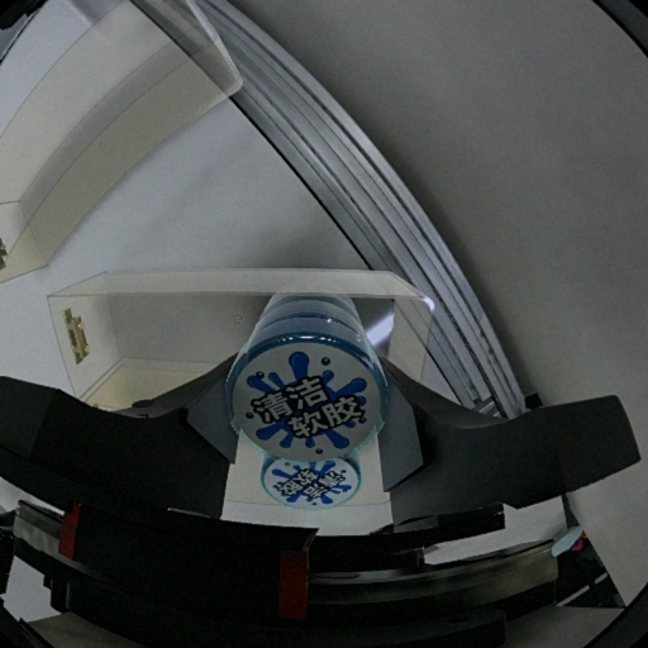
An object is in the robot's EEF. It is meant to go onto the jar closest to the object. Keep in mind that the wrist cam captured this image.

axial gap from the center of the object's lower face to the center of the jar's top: 14.5 mm
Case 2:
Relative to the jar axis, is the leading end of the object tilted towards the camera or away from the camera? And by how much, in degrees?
away, 1 deg
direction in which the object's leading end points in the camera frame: [-0.02, -0.35, 0.94]
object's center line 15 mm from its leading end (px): [306, 409]
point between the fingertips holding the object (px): [308, 351]
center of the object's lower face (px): [307, 388]
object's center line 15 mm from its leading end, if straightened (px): [306, 409]
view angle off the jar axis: 31 deg
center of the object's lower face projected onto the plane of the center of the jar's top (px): [308, 371]
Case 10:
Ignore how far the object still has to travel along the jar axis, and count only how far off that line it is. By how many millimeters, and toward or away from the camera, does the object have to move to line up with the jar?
3.1 mm away from the camera.
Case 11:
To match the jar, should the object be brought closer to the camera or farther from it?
Farther
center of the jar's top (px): [307, 377]
